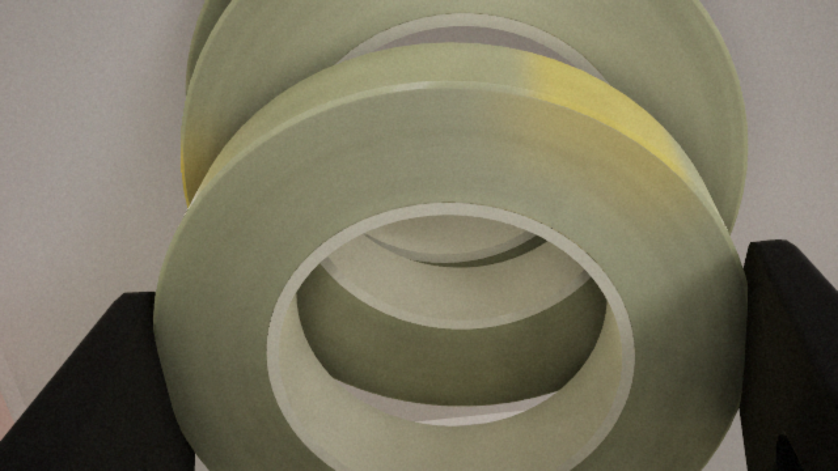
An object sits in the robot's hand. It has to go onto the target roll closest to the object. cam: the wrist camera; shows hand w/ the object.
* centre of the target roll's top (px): (461, 184)
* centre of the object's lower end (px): (450, 303)
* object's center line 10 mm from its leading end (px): (449, 364)
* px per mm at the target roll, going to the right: 10.9
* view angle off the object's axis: 32°
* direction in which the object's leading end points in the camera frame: [0.04, -0.47, 0.88]
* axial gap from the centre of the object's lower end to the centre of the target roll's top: 1.7 mm
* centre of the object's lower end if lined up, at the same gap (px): (461, 192)
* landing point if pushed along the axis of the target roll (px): (450, 294)
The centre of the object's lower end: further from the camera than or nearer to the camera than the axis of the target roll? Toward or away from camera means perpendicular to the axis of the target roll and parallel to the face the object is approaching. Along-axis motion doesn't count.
further
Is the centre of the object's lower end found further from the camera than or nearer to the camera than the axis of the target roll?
further
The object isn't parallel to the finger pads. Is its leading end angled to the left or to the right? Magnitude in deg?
0°
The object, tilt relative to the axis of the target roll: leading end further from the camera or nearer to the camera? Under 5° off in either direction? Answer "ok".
ok
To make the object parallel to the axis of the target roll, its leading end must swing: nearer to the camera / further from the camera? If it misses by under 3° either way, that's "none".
none
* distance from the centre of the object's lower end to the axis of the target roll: 11.9 mm
